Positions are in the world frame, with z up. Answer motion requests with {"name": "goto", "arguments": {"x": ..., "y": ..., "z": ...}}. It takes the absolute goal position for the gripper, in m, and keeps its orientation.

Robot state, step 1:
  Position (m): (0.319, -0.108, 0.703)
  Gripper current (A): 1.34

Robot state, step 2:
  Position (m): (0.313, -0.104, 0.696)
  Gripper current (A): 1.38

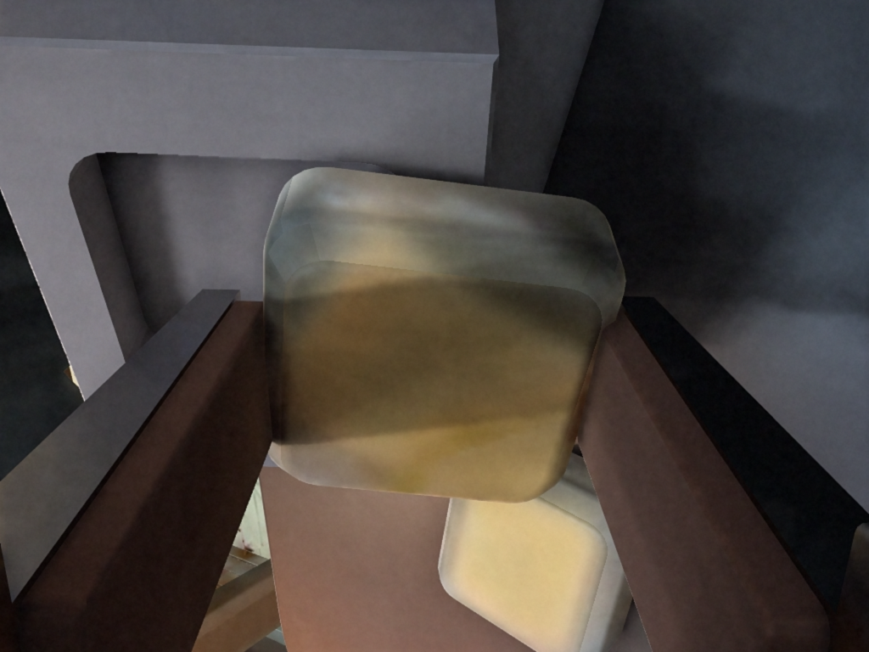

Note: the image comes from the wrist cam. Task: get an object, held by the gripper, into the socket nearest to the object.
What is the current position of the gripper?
(0.313, -0.104, 0.696)
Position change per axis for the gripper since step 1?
(-0.006, 0.004, -0.007)
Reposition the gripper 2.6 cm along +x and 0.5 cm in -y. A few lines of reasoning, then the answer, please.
Now at (0.313, -0.104, 0.696)
Move by (0.026, -0.005, 0.000)
x: 0.313 + 0.026 = 0.339
y: -0.104 - 0.005 = -0.109
z: 0.696 + 0.000 = 0.696
So: {"name": "goto", "arguments": {"x": 0.339, "y": -0.109, "z": 0.696}}
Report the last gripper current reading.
1.38 A
